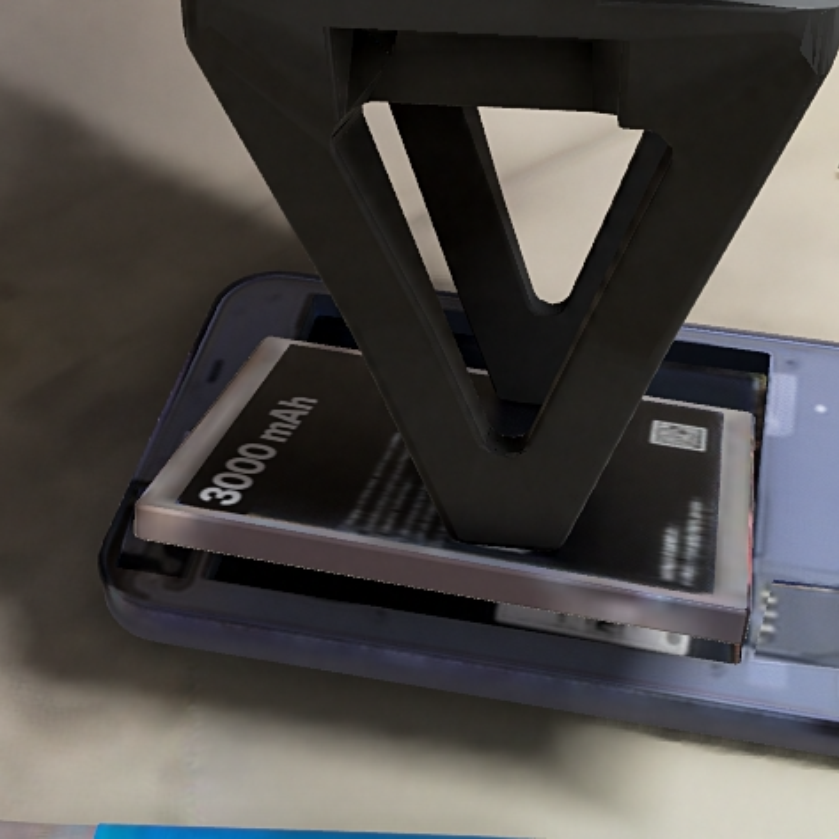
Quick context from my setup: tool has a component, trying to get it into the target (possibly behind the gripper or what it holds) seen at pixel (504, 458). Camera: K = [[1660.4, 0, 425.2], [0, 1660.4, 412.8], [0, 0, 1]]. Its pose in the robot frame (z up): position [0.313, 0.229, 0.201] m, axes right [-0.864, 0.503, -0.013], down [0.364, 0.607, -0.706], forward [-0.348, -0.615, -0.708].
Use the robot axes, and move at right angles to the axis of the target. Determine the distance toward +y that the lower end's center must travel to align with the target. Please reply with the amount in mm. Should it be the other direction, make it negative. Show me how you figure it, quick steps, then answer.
Move to the right ≈ 5.1 mm, along [-0.84, 0.54, 0.00]
Move further from the camera ≈ 19.7 mm, along [-0.54, -0.84, 0.00]
y: 5.1 × 0.54 + 19.7 × -0.84 = -13.8 mm
Final answer: -13.8
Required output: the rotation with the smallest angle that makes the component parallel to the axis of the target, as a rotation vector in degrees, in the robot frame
[-15, 16, 0]
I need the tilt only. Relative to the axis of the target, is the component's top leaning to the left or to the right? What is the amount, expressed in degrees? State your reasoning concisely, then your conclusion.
Lower end at [470, 485]
10 mm back along its center line: [477, 422]
If it were straight, that would be at [470, 436]
The difference has a component of 6.4 px to the right
At about 7.14 px/mm, that's 6.4 / 7.14 = 0.9 mm
Its top leans asin(0.9 / 10) = 5° that way, so its lower end points to the left
Final answer: right, 5°
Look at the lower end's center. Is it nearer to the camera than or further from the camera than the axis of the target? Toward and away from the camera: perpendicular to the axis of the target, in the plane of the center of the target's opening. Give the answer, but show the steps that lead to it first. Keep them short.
Lower end at [470, 485], target at [504, 458]
Gap along the axis ≈ 15.1 mm
Pushed straight in, it lands at [469, 553]
Its miss has a component of 95.5 px nearer to the camera
Scale that way ≈ 4.85 px/mm
Offset = 95.5 / 4.85 = 19.7 mm
Final answer: nearer
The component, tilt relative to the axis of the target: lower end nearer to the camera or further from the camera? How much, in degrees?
nearer, 21°
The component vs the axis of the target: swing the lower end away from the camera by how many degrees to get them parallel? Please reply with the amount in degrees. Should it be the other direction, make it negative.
+21
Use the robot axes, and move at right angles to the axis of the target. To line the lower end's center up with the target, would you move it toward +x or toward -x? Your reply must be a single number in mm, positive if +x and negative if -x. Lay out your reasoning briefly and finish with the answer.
Move to the right ≈ 5.1 mm, along [-0.84, 0.54, 0.00]
Move further from the camera ≈ 19.7 mm, along [-0.54, -0.84, 0.00]
x: 5.1 × -0.84 + 19.7 × -0.54 = -14.9 mm
Final answer: -14.9
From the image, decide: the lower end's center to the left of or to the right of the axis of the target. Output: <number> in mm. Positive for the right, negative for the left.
-5.1
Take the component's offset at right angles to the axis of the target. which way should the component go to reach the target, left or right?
right
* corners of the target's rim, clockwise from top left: [314, 291], [773, 351], [742, 667], [199, 579]
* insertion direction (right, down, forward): [0.01, 0.71, 0.71]
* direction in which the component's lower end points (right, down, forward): [-0.09, 0.91, 0.41]
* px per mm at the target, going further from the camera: 4.6
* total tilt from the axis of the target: 21°
